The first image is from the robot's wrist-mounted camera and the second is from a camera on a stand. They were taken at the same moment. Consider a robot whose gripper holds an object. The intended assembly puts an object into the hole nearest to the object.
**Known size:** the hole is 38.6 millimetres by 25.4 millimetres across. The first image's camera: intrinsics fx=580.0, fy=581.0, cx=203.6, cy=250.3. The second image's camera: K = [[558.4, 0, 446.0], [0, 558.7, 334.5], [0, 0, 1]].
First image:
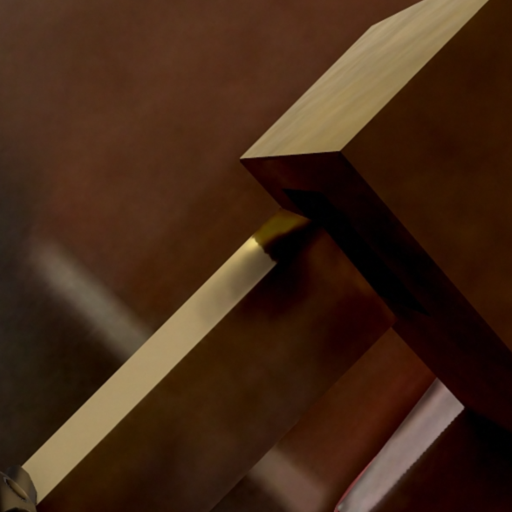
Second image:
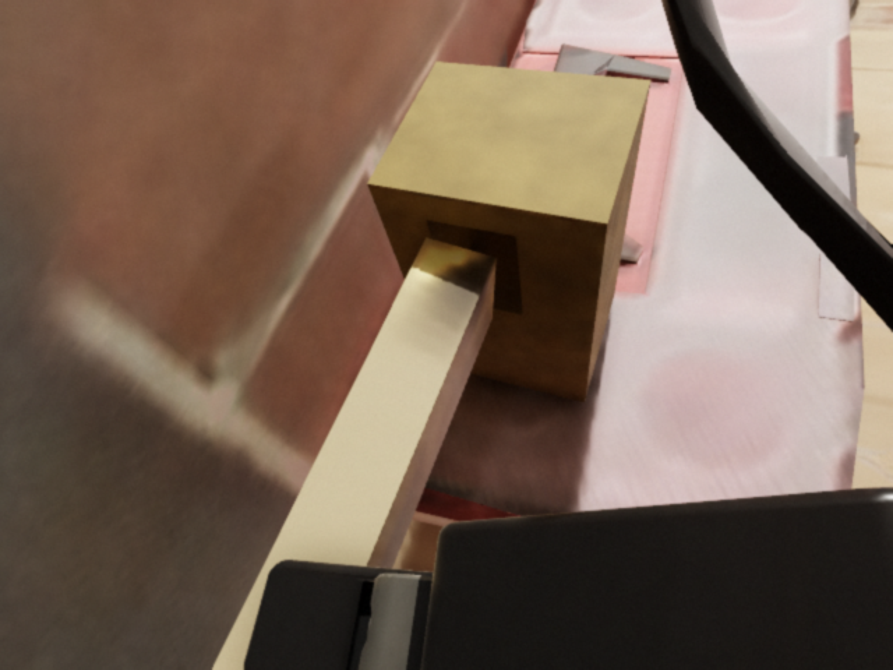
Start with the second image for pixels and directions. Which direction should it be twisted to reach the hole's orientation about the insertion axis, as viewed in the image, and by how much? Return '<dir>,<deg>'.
counterclockwise,7
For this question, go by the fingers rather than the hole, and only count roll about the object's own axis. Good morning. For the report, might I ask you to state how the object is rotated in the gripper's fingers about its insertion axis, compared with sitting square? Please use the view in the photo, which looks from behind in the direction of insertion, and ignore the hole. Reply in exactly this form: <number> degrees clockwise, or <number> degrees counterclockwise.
17 degrees clockwise
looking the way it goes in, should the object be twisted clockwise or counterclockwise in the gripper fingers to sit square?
counterclockwise
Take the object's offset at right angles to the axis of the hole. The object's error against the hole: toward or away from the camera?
Away
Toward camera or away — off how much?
3 mm away from the camera.
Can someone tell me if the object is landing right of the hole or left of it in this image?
It's landing left of it.
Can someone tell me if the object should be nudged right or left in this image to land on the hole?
It should be nudged right.
